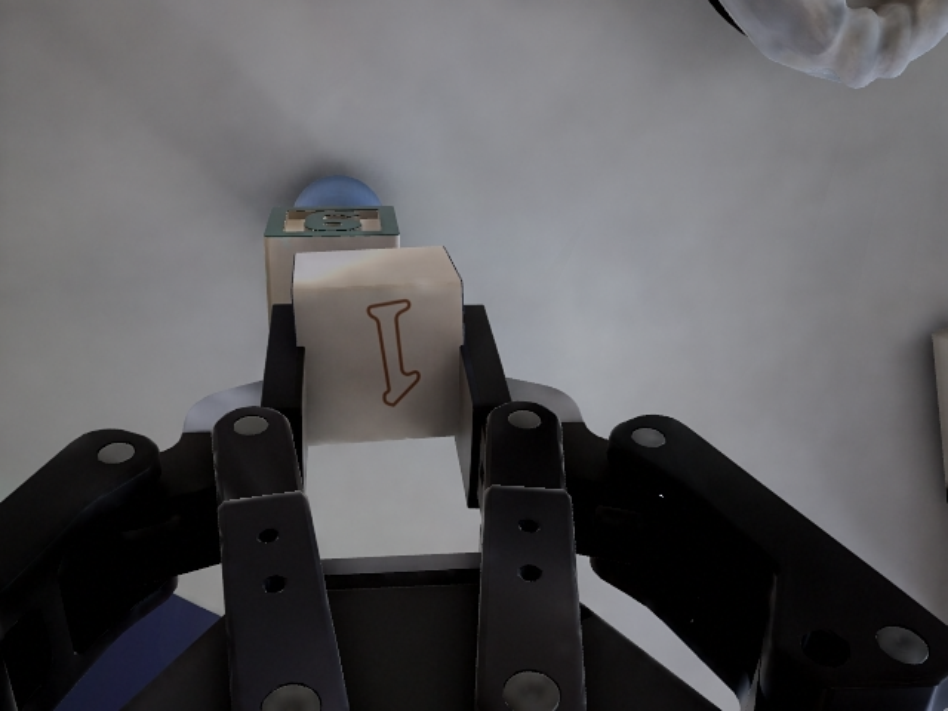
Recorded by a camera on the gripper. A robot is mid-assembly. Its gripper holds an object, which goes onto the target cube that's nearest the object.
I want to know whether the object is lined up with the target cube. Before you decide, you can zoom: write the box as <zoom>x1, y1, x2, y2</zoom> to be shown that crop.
<zoom>150, 110, 510, 470</zoom>
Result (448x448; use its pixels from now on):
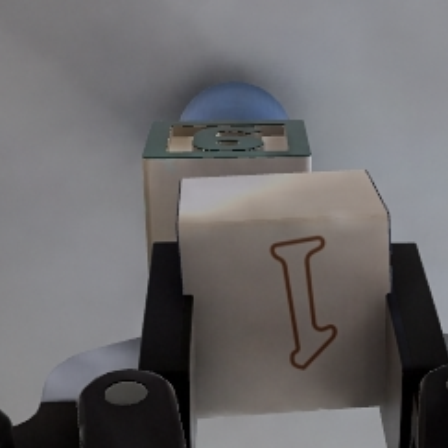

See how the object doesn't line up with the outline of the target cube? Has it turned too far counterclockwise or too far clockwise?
counterclockwise

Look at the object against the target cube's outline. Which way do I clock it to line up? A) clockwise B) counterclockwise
A

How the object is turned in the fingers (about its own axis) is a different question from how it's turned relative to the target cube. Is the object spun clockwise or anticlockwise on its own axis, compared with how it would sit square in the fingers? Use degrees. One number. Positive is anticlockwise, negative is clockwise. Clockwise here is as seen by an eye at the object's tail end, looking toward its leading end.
+3
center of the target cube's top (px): (229, 238)
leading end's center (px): (279, 260)
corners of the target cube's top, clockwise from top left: (140, 156), (311, 154), (313, 316), (149, 320)
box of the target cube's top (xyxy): [140, 154, 313, 320]
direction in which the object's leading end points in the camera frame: [-0.13, -0.32, 0.94]
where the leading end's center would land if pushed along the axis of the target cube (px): (277, 233)
